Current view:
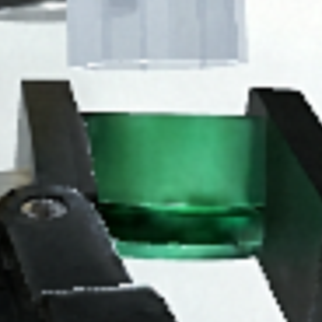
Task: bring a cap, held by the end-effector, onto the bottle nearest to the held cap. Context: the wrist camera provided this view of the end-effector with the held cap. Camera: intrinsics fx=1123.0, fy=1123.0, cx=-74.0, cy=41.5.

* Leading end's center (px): (159, 113)
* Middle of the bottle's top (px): (157, 66)
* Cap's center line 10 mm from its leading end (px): (159, 181)
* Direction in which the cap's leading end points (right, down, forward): [0.02, -1.00, 0.08]
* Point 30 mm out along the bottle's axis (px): (164, 281)
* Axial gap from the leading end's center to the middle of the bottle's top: 6.5 mm
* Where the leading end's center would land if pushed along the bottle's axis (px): (158, 70)
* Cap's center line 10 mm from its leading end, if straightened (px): (161, 181)

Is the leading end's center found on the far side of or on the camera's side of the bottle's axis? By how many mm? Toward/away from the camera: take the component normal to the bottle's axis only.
Unclear from this view: probably between 10.0 mm to the camera's side and 19.0 mm to the far side. A closer look or another angle would help.

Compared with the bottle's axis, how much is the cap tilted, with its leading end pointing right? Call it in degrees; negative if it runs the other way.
2.2

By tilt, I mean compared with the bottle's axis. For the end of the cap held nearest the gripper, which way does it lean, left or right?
left

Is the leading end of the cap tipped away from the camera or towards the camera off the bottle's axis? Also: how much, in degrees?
0.5 degrees towards

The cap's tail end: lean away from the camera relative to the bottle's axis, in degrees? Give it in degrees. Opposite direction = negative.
0.5
